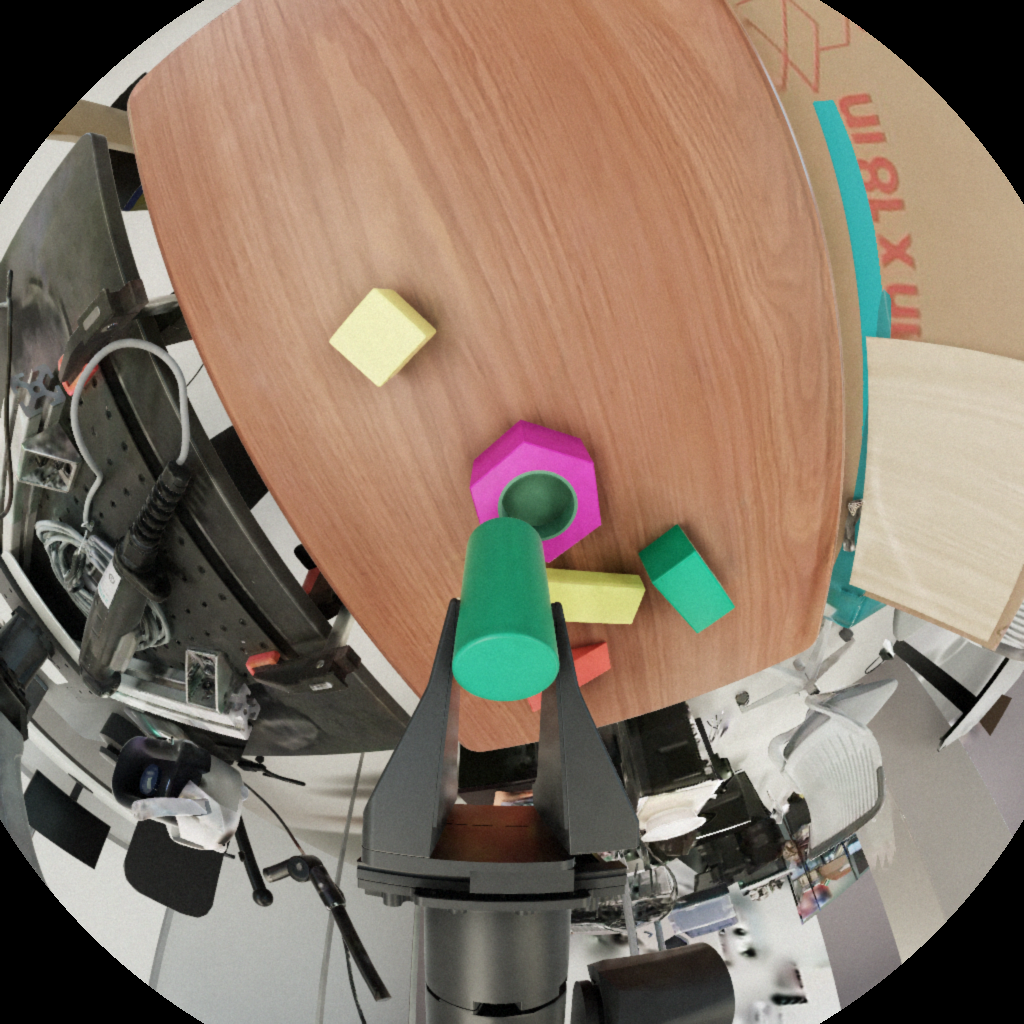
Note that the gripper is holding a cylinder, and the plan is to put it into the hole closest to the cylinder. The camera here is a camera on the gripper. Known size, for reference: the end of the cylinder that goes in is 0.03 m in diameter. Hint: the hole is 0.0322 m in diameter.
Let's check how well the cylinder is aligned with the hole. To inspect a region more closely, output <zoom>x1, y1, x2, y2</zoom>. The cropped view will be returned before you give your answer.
<zoom>320, 450, 610, 740</zoom>
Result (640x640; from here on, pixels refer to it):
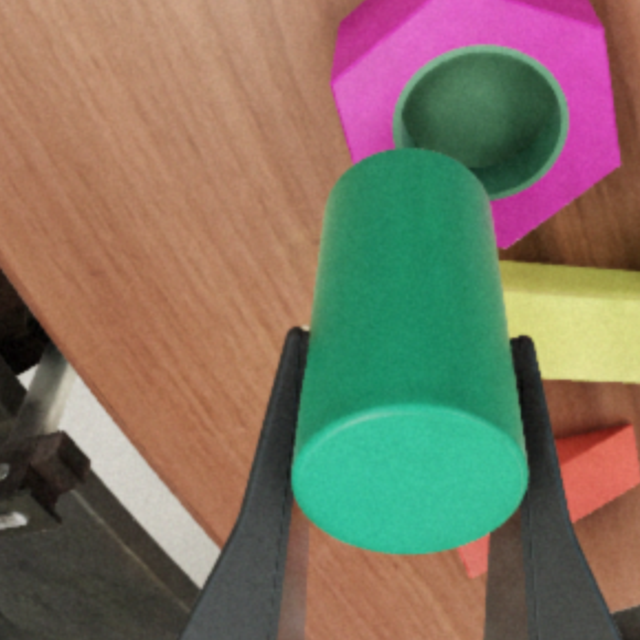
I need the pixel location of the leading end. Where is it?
(407, 219)
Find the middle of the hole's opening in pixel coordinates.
(481, 126)
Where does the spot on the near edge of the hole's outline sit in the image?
(475, 52)
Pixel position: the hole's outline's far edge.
(485, 195)
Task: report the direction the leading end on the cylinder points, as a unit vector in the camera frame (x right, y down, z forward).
[-0.02, -0.47, 0.88]
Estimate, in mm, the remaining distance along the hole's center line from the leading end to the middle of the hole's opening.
23.5 mm
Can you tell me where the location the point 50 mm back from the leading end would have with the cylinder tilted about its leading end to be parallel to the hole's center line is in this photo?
(412, 427)
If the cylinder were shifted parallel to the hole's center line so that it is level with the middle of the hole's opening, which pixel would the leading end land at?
(406, 152)
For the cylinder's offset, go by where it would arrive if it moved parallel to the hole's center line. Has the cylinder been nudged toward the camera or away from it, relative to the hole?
Away from it
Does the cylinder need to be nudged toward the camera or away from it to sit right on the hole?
Toward it
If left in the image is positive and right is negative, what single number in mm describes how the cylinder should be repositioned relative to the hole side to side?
-15.2 mm
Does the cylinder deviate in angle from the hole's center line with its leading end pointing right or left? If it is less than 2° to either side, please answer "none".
none
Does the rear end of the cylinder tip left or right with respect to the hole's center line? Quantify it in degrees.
0°
